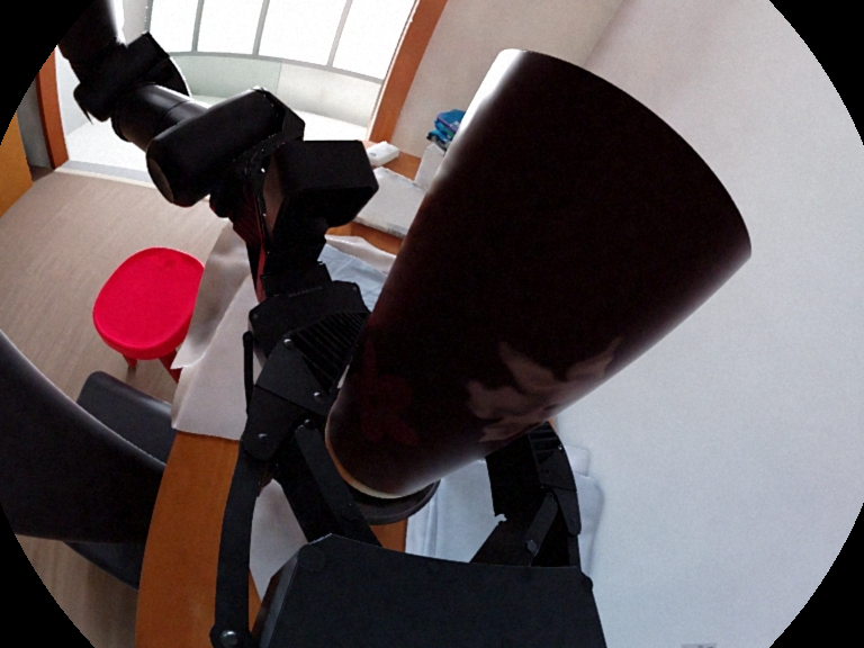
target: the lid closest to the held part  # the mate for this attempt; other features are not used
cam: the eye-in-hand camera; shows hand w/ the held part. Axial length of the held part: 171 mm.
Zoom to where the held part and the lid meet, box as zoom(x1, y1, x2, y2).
zoom(140, 70, 660, 590)
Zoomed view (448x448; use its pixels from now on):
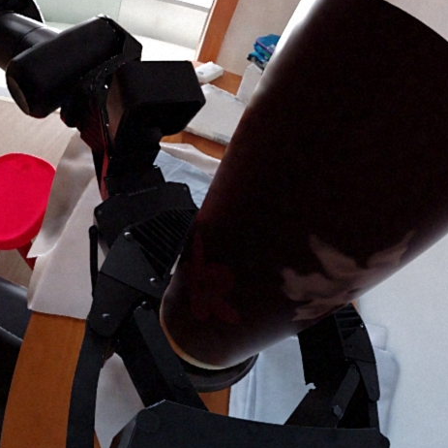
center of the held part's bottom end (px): (208, 321)
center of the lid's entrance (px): (204, 326)
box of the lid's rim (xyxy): [152, 279, 253, 377]
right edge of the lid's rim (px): (253, 331)
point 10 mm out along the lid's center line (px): (208, 322)
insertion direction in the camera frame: [-0.36, 0.57, 0.74]
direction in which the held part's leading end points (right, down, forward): [-0.47, 0.66, 0.59]
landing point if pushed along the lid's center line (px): (204, 326)
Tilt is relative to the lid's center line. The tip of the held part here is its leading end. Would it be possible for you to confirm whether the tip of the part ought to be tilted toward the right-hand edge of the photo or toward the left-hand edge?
It ought to be tilted toward the right-hand edge.
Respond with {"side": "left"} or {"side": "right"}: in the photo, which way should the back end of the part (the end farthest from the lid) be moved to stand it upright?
{"side": "left"}
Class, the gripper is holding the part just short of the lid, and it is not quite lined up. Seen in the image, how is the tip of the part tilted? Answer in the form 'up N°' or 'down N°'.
down 9°
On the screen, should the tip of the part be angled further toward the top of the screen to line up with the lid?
Yes
